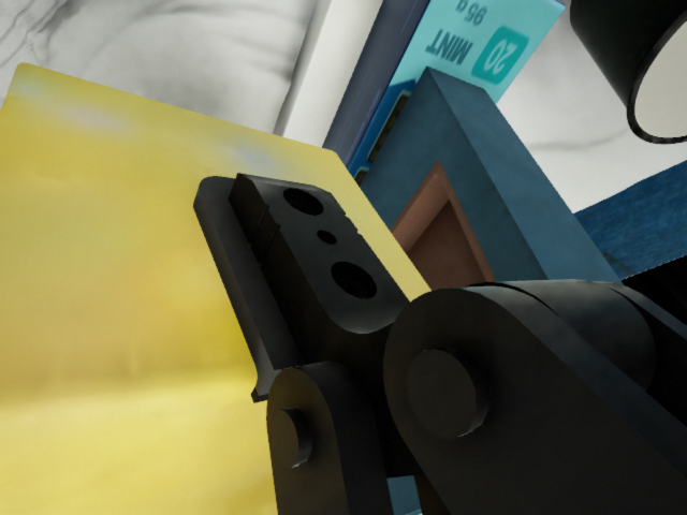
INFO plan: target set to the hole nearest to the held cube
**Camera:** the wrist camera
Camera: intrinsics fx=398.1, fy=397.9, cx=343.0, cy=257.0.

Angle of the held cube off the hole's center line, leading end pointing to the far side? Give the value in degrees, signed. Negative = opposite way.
12

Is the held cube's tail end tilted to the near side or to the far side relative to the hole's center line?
Near side

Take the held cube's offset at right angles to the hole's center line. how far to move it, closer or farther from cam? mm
farther, 23.8 mm

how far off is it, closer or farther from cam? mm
closer, 23.8 mm

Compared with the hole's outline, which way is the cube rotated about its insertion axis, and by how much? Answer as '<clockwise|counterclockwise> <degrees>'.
counterclockwise 9

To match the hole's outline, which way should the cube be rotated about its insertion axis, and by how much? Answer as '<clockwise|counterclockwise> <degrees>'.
clockwise 9

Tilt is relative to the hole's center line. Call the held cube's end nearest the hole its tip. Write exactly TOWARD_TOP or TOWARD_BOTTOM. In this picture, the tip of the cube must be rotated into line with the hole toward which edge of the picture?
TOWARD_BOTTOM

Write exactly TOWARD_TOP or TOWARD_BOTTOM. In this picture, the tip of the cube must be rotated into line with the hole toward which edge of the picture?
TOWARD_BOTTOM

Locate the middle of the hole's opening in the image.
[409, 313]

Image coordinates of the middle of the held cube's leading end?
[327, 327]

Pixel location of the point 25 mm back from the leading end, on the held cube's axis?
[239, 328]

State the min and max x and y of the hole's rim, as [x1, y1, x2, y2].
[353, 170, 523, 453]

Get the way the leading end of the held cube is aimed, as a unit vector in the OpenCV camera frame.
[0.82, 0.09, 0.57]

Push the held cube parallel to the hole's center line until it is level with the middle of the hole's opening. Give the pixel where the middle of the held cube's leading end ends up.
[449, 338]

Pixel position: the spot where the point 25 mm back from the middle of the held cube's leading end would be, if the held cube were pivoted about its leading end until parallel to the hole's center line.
[234, 318]
